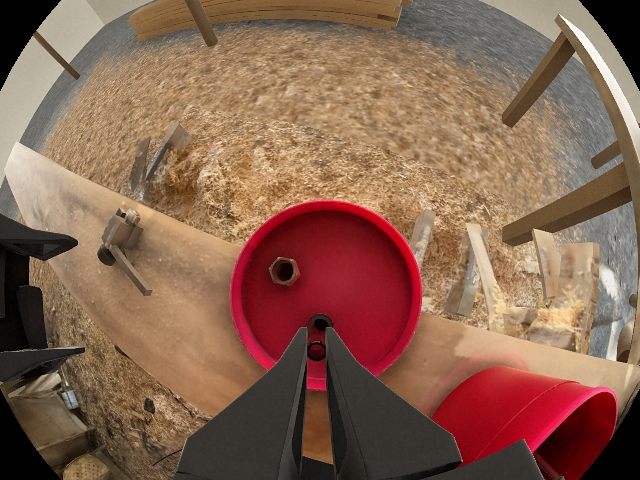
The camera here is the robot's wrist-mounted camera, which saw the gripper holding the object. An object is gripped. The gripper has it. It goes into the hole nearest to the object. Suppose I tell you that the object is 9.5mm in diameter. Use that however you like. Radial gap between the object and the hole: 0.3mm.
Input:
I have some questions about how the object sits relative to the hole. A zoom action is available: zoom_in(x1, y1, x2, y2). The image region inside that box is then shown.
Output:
zoom_in(250, 300, 350, 400)
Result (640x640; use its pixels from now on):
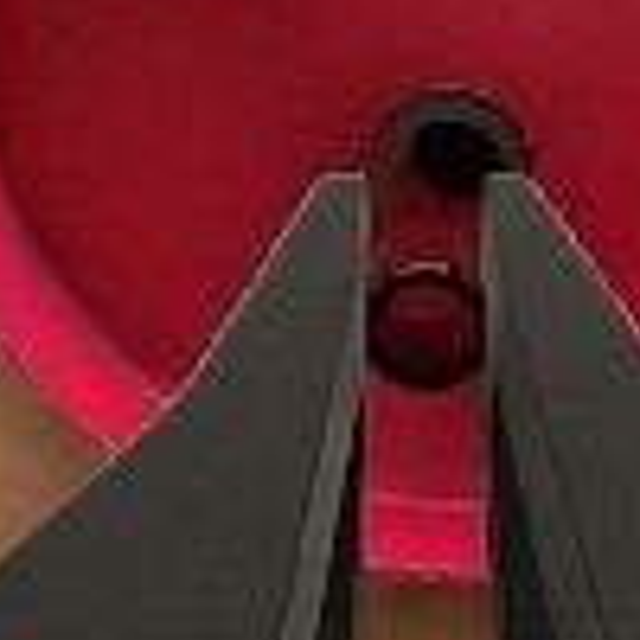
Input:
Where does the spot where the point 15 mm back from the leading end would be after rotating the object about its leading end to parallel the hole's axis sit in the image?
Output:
(405, 326)
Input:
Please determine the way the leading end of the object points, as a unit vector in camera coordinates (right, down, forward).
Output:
[-0.02, 0.20, 0.98]
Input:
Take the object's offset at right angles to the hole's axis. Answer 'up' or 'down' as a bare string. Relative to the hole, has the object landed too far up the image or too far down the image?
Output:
down
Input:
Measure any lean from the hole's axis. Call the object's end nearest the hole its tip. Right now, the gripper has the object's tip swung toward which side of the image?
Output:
Left
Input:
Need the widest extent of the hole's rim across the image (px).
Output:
114 px
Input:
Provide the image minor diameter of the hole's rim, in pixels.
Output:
109 px
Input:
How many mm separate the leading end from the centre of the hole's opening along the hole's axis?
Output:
Unclear from nearly end-on: about 10 to 25 mm. A look from the side would settle it.
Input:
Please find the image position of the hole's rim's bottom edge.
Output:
(447, 230)
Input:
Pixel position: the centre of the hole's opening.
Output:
(447, 175)
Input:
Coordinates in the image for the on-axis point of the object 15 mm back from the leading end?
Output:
(426, 329)
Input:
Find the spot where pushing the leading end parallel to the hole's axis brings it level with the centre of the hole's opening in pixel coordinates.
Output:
(442, 241)
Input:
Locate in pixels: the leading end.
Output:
(424, 282)
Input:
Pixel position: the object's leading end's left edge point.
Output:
(363, 281)
